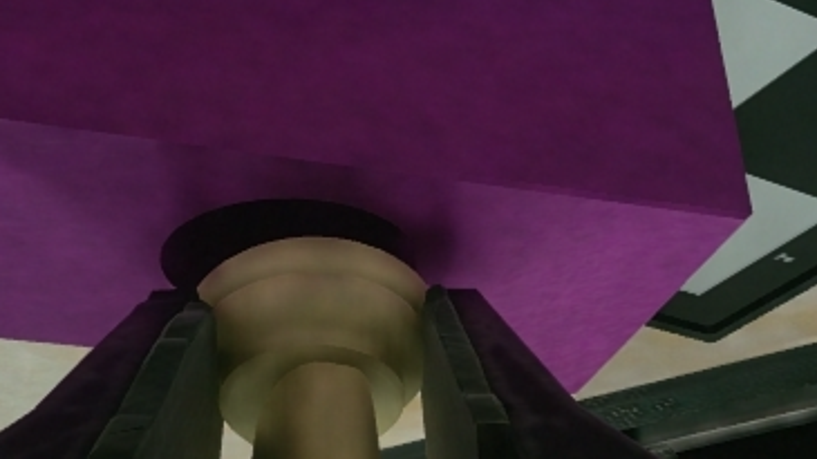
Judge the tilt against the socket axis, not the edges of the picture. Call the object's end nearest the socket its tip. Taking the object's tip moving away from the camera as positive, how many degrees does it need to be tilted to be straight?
-12°

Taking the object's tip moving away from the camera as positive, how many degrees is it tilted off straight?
12°

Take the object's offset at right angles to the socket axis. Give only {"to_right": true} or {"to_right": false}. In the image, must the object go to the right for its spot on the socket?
{"to_right": false}

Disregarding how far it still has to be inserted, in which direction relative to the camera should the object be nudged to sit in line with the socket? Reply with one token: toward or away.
toward
